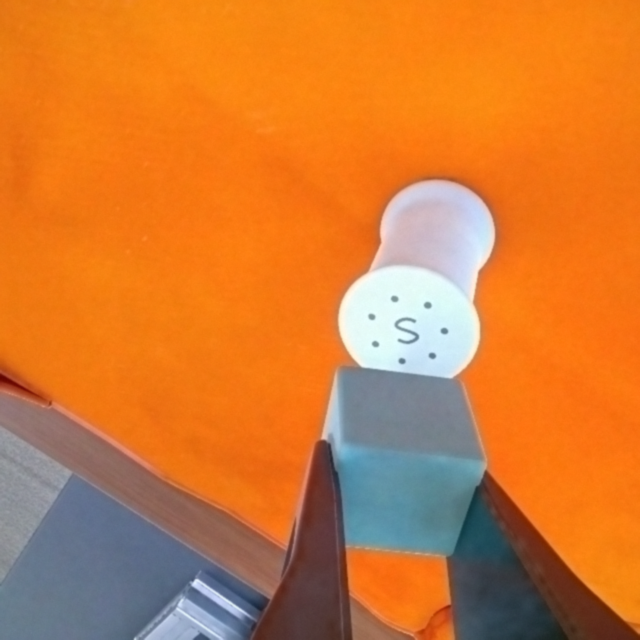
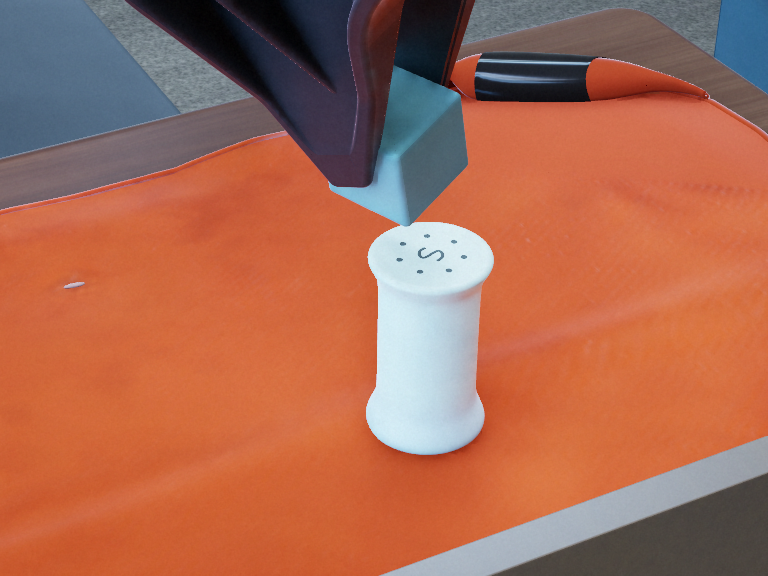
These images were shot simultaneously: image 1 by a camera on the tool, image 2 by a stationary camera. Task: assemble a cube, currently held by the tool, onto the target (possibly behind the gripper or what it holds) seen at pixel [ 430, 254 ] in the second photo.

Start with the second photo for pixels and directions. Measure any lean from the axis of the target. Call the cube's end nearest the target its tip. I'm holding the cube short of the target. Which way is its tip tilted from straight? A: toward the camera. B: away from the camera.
B
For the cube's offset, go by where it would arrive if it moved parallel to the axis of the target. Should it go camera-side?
Yes.
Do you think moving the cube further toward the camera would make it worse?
No
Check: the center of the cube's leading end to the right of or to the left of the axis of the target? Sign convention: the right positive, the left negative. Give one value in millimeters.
-7.7
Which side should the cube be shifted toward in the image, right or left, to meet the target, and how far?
Right, 7.7 mm
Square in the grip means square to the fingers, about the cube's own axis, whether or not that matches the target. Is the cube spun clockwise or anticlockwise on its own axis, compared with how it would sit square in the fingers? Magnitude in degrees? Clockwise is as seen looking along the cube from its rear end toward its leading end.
2° clockwise
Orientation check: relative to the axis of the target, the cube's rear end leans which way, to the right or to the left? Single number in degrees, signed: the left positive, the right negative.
7
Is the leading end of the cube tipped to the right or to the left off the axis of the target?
Right
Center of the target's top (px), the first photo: (406, 330)
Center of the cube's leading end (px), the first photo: (388, 417)
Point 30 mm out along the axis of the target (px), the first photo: (379, 422)
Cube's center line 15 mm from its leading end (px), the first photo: (396, 473)
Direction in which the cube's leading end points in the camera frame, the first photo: [-0.02, -0.53, 0.85]
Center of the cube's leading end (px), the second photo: (399, 178)
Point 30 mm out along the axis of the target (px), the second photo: (434, 142)
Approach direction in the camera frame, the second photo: [-0.01, 0.82, 0.58]
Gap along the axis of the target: 17.7 mm
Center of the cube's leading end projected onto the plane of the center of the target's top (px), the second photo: (398, 242)
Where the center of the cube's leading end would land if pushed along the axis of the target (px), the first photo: (402, 365)
